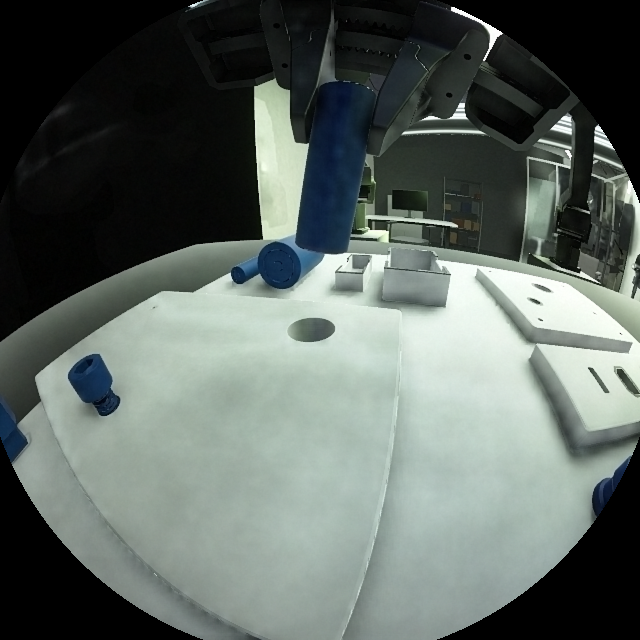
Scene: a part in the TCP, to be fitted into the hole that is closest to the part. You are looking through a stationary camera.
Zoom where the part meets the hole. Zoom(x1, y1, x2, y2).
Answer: zoom(170, 10, 530, 370)
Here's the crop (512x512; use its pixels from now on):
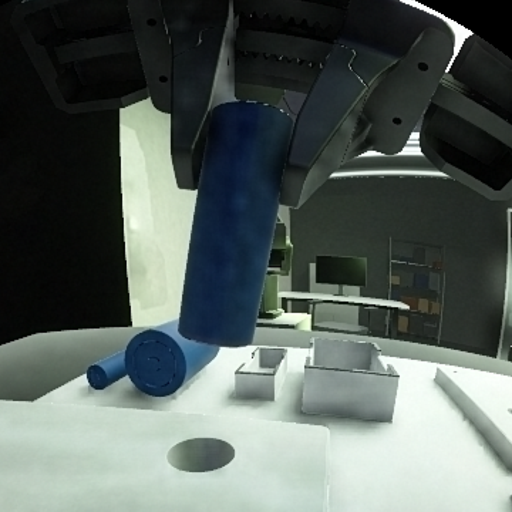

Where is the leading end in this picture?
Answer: (215, 336)

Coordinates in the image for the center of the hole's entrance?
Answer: (200, 453)

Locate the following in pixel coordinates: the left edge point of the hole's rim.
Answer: (166, 454)

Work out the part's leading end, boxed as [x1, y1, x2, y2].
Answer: [177, 327, 252, 348]

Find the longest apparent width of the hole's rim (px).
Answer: 68 px

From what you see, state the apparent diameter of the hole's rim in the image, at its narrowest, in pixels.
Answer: 34 px

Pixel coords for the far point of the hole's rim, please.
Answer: (200, 437)

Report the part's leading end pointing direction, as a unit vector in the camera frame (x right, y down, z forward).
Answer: [-0.15, 0.84, 0.53]

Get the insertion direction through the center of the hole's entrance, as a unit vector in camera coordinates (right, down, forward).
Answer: [0.05, 0.88, 0.47]

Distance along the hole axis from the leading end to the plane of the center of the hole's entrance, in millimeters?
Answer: 28 mm

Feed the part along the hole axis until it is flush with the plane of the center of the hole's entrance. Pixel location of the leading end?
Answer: (220, 452)

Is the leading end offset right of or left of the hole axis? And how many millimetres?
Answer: Right, 5 mm

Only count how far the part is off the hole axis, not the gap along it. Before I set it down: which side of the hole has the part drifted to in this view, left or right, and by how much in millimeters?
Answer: Right, 5 millimeters

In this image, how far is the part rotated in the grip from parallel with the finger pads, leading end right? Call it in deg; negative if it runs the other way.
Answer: +1.8

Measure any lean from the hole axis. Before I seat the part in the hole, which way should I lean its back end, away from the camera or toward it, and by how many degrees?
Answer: Away from the camera, by 4.7 degrees.

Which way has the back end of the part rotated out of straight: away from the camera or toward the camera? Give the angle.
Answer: Toward the camera, 4.7°

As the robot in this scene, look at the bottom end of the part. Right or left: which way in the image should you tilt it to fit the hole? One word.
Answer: right

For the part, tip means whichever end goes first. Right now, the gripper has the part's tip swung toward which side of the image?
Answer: Left
